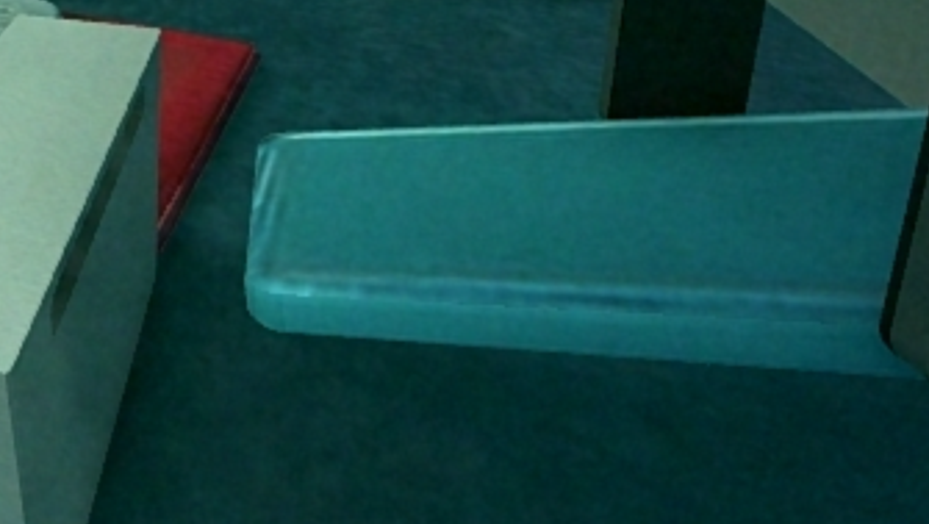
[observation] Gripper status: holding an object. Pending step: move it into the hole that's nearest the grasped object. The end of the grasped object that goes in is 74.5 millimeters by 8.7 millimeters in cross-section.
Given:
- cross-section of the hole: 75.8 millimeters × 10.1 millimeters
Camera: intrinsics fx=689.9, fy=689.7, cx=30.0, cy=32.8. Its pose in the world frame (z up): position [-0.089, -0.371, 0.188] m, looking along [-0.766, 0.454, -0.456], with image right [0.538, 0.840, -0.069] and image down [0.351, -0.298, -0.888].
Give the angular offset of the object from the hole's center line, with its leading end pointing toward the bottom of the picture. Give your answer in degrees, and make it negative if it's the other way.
12
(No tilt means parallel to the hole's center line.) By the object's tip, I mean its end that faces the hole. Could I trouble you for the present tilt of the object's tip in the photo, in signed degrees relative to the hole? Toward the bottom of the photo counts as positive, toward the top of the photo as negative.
+12°
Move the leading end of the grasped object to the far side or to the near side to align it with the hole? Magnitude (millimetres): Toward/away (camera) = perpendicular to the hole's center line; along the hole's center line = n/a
Unclear from this view: somewhere between 5 mm to the near side and 8 mm to the far side. A closer look or another angle would help.
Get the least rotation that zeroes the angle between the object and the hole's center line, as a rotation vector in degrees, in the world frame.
[-7, 9, -5]
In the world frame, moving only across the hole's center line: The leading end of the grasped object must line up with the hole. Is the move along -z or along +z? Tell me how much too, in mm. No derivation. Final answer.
0 mm
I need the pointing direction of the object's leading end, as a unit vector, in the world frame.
[-0.73, -0.66, -0.20]
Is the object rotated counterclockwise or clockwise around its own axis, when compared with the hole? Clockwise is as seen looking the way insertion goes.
Clockwise
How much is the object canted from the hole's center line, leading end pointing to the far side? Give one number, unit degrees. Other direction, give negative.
3
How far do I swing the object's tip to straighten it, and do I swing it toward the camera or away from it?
3°, toward the camera
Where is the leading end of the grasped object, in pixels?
[250, 212]
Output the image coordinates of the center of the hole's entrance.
[107, 185]
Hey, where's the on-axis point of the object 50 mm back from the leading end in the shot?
[538, 206]
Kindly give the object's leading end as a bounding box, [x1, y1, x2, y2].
[242, 147, 255, 316]
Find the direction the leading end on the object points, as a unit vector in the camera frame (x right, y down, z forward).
[-0.93, 0.11, 0.35]
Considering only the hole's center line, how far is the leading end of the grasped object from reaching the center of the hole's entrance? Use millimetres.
30 mm
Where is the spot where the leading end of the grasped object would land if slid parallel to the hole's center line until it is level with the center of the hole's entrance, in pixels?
[107, 186]
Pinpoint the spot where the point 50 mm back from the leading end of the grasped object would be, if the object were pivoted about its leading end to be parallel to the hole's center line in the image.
[538, 266]
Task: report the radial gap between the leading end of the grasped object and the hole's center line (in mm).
0 mm
